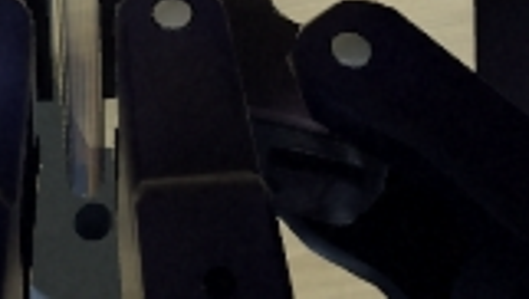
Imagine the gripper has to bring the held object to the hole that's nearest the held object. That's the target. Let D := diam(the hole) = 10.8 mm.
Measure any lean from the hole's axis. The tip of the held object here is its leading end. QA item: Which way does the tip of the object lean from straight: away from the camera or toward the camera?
The tip leans 14.1° away from the camera.
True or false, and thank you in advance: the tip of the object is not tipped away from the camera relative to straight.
False
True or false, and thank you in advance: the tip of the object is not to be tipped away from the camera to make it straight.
True
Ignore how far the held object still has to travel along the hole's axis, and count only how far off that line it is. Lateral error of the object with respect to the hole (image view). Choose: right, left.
Left
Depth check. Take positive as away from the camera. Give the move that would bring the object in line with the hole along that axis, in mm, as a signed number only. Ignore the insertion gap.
+3.8
